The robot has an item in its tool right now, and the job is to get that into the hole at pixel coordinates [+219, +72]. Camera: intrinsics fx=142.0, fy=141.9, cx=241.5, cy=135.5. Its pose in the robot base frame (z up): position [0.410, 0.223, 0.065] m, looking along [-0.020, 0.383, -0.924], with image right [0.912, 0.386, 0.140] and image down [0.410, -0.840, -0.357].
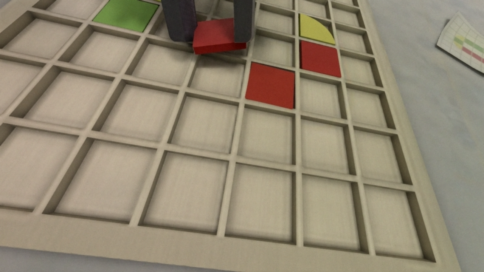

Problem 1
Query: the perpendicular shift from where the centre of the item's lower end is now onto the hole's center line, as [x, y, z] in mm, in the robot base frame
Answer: [7.5, -16.3, 0.0]

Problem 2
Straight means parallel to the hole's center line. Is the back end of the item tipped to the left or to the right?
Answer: left

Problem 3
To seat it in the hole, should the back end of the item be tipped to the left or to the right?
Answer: right

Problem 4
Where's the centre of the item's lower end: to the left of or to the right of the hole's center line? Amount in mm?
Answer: 0.6 mm right

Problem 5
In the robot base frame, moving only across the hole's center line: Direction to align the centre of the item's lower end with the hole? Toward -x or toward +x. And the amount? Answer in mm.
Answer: 7.5 mm +x

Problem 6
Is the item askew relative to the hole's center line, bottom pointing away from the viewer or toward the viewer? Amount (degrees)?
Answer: 10° toward

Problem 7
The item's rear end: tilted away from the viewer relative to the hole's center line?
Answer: Yes

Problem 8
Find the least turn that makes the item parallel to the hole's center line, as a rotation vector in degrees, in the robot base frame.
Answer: [4, 14, 0]

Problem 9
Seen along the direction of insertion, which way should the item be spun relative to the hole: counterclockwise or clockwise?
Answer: It should be spun clockwise.

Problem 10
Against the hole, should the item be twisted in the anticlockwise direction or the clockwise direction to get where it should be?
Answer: clockwise

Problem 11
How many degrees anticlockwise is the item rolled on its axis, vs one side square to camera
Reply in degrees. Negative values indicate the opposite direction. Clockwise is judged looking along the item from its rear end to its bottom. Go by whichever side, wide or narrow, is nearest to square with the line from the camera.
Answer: -3

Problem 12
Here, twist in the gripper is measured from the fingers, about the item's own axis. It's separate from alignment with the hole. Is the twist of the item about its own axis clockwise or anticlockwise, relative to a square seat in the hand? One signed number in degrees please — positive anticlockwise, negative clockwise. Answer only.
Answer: 13

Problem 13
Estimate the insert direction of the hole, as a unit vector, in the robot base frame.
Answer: [0.00, 0.00, -1.00]

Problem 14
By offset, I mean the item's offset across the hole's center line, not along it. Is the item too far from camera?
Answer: Yes
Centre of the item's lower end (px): [220, 38]
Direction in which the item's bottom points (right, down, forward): [0.05, 0.50, 0.86]
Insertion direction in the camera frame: [-0.14, 0.36, 0.92]
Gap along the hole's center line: 5.7 mm
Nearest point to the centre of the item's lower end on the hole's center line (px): [219, 63]
